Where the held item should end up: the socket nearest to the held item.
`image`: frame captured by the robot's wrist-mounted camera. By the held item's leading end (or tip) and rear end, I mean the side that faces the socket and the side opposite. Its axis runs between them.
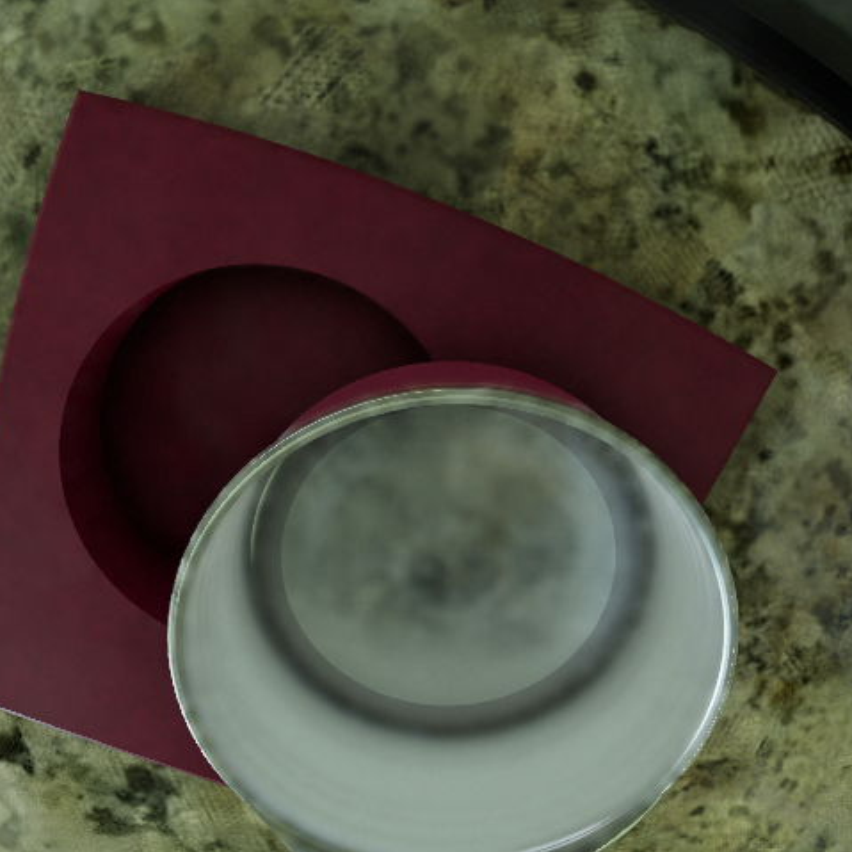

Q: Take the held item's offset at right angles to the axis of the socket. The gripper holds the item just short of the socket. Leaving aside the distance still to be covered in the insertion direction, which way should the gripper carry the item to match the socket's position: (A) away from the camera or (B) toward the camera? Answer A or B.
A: B

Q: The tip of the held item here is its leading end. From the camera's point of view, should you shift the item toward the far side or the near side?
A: The near side

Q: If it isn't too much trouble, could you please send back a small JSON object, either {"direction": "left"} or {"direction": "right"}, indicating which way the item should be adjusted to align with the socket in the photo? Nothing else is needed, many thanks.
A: {"direction": "left"}

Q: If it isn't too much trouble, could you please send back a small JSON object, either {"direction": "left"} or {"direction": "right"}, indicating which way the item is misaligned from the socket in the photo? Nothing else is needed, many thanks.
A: {"direction": "right"}

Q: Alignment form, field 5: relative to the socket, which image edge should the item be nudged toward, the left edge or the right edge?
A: Left edge
